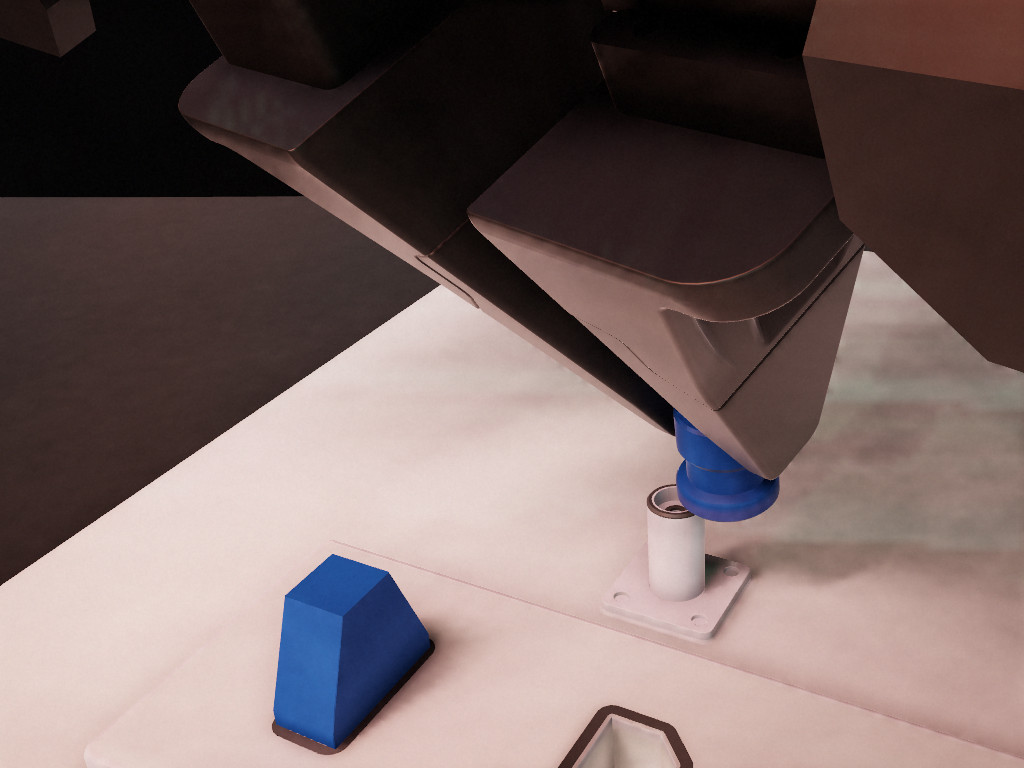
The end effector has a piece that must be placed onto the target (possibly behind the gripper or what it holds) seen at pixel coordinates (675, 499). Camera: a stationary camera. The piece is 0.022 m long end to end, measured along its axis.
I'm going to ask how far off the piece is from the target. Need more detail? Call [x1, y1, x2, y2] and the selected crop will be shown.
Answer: [540, 320, 850, 630]
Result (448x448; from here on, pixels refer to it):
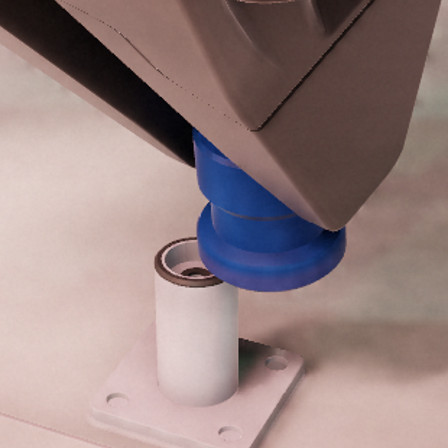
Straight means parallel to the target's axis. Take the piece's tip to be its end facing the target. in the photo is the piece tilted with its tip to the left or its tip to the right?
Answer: right
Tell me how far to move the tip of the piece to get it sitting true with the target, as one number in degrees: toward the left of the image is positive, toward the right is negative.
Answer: 4°
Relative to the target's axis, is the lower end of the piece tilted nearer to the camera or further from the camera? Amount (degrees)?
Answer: further, 5°
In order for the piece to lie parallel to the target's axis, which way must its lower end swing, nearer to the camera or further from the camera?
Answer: nearer
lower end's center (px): (271,247)
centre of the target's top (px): (196,258)
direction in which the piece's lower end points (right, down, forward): [0.15, 0.83, 0.54]
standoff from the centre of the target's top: 1.5 mm
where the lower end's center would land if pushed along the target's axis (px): (271,260)
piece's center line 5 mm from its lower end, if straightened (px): (272,204)
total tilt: 7°
